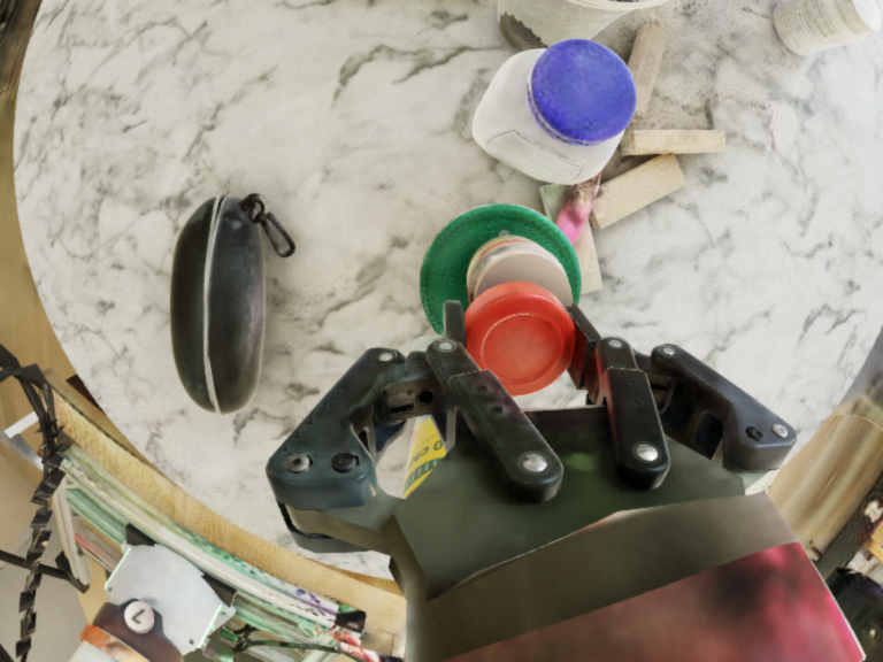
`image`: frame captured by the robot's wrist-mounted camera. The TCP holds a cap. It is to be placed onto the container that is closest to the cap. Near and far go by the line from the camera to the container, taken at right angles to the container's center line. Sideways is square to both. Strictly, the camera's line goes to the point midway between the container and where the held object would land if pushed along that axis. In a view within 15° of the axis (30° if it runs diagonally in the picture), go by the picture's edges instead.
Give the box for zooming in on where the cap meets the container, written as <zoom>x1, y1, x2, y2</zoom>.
<zoom>350, 200, 630, 480</zoom>
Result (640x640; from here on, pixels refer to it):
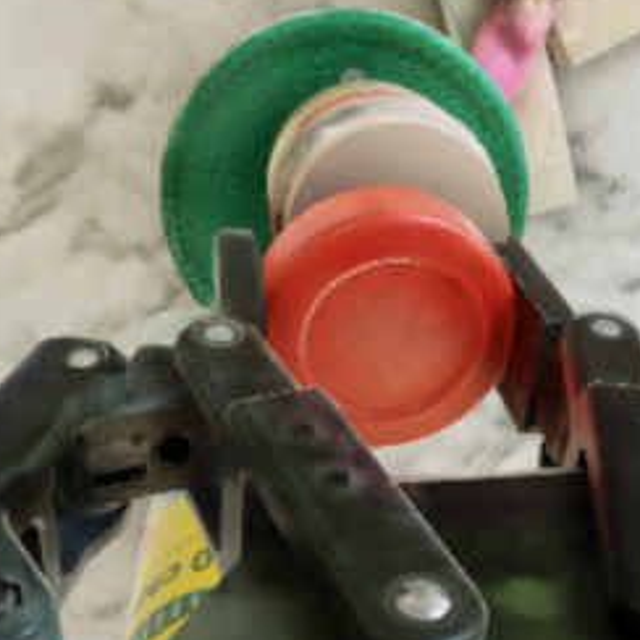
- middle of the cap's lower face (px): (376, 304)
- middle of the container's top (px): (399, 234)
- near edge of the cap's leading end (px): (320, 200)
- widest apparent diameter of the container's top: 224 px
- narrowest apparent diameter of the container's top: 213 px
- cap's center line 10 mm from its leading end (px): (386, 331)
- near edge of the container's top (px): (348, 133)
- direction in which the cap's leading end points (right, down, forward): [-0.01, -0.45, 0.89]
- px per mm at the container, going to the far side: 5.5
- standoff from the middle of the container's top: 4.1 mm
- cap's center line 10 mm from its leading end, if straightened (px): (383, 323)
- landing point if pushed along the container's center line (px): (373, 296)
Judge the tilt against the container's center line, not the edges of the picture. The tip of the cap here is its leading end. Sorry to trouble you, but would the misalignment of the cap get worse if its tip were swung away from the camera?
No
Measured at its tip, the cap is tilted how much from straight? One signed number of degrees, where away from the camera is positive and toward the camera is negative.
-9°
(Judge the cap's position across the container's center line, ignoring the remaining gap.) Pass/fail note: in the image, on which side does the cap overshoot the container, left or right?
Left
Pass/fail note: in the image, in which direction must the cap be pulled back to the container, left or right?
Right
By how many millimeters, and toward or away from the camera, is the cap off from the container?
8.1 mm away from the camera.
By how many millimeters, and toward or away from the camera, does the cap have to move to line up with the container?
8.1 mm toward the camera.
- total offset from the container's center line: 12.3 mm
